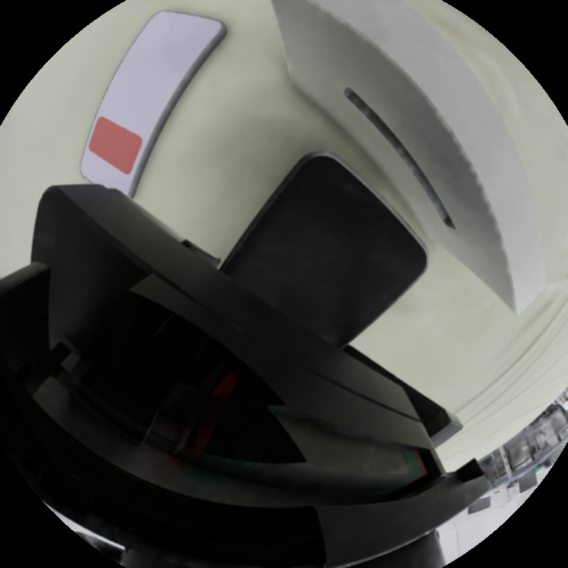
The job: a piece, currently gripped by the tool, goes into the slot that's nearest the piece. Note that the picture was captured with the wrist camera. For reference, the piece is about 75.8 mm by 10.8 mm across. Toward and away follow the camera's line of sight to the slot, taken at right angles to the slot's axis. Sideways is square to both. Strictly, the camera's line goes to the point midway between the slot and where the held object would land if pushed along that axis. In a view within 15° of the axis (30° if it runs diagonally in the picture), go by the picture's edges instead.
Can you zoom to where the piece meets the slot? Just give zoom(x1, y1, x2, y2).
zoom(210, 0, 560, 350)
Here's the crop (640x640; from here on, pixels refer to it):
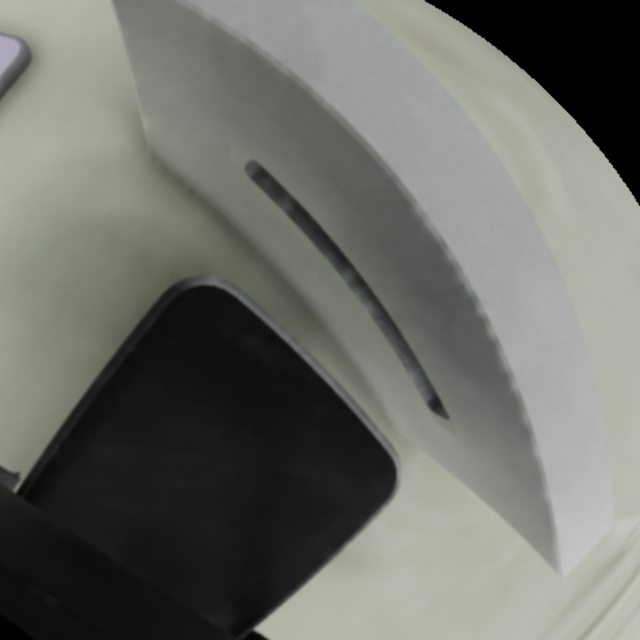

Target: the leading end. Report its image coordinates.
[323, 368]

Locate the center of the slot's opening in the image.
[363, 292]

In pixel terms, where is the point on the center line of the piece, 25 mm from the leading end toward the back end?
[253, 446]

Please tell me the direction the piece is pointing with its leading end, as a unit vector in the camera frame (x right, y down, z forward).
[0.61, -0.69, -0.40]

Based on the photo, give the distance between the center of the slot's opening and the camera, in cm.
10.2 cm

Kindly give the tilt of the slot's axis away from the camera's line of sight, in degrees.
70°

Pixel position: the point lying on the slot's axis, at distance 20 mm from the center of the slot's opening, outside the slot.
[302, 344]

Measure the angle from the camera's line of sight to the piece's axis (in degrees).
80°

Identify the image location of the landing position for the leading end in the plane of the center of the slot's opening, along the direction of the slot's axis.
[381, 318]

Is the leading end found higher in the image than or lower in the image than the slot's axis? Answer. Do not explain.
Lower

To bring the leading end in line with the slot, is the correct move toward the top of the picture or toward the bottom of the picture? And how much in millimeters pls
Up, 7.2 mm

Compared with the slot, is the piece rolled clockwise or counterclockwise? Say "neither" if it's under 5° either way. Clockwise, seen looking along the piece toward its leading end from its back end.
neither

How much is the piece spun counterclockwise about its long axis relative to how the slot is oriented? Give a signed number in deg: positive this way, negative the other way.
0

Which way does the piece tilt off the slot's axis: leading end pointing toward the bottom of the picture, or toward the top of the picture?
Up

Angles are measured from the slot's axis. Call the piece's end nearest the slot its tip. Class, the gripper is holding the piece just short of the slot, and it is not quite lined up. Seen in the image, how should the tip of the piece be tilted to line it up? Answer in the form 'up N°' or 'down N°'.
down 7°
